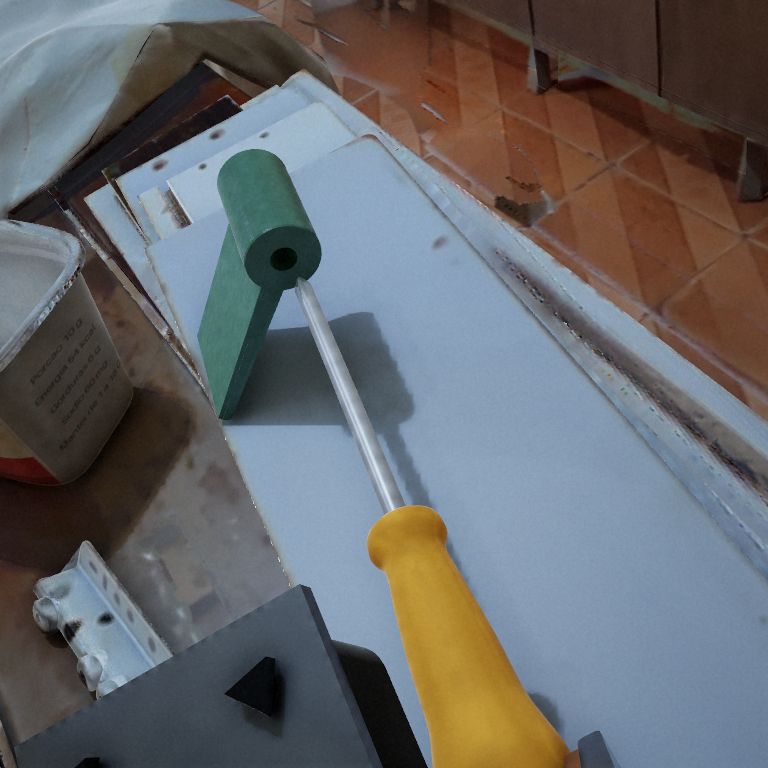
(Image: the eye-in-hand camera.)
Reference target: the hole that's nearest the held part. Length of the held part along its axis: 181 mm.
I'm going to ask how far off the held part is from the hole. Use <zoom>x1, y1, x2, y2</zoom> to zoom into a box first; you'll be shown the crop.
<zoom>220, 250, 350, 380</zoom>
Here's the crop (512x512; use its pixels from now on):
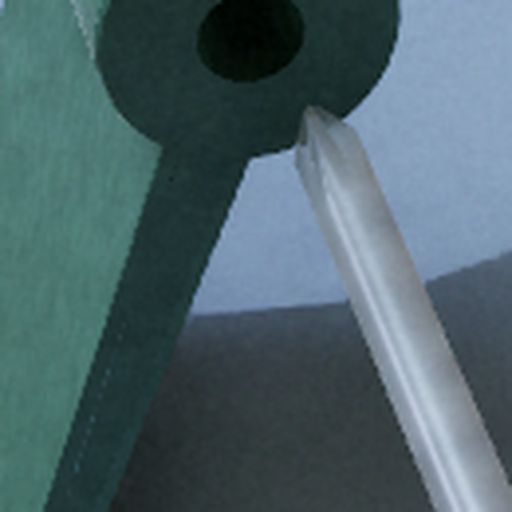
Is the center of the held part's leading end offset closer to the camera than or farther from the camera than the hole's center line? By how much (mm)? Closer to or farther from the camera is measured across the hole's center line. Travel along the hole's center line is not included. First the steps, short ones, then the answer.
Leading end at (309, 107), hole at (251, 36)
Gap along the axis ≈ 3.5 mm
Pushed straight in, it lands at (297, 77)
Its miss has a component of 55.3 px farther from the camera
Scale that way ≈ 11.4 px/mm
Offset = 55.3 / 11.4 = 4.9 mm
Answer: 4.9 mm farther
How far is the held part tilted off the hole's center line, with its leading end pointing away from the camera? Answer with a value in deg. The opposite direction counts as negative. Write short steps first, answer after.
If it were straight, the held part would be seen about 39° from end-on
It's seen about 38° from end-on
Its back end leans 39 - 38 = 1° closer to the camera, so its leading end points farther from the camera
Answer: +1
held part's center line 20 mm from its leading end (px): (382, 283)
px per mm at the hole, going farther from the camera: 11.6
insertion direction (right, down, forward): [-0.31, -0.67, 0.67]
